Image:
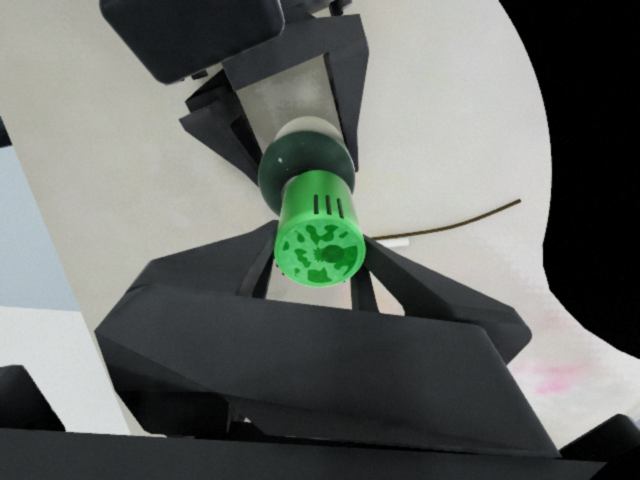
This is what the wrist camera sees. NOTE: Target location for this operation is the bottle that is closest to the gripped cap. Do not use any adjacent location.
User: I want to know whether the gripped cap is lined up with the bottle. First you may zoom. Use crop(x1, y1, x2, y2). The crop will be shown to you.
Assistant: crop(240, 110, 390, 260)
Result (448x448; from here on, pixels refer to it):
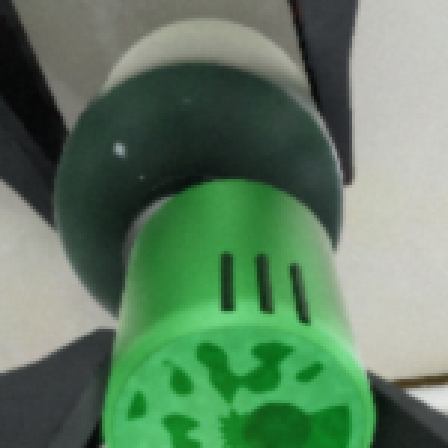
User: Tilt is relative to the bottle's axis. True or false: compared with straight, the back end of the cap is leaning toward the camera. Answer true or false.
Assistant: false
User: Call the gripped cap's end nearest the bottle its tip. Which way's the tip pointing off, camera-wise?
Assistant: Toward the camera.
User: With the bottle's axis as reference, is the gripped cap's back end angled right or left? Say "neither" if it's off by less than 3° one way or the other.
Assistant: neither
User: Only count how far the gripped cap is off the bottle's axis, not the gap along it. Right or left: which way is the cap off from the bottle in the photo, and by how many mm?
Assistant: Right, 6.8 mm
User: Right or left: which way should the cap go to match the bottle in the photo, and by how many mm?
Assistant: Left, 6.8 mm
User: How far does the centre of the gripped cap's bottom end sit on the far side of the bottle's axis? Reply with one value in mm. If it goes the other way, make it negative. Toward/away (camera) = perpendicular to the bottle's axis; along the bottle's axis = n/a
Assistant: 1.3
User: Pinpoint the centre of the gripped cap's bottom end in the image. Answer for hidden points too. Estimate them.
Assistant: (232, 278)
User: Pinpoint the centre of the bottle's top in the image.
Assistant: (194, 263)
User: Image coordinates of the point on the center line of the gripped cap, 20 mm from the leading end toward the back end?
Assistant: (234, 336)
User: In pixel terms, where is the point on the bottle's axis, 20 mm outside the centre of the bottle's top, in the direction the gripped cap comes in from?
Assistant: (190, 309)
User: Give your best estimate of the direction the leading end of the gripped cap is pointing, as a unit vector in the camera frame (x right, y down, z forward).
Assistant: [-0.03, -0.57, 0.82]
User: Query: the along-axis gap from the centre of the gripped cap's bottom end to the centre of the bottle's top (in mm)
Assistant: 2.6 mm
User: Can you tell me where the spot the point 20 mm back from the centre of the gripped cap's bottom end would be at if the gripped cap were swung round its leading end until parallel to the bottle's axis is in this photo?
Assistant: (232, 326)
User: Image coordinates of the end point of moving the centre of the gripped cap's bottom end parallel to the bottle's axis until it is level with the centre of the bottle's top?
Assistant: (232, 272)
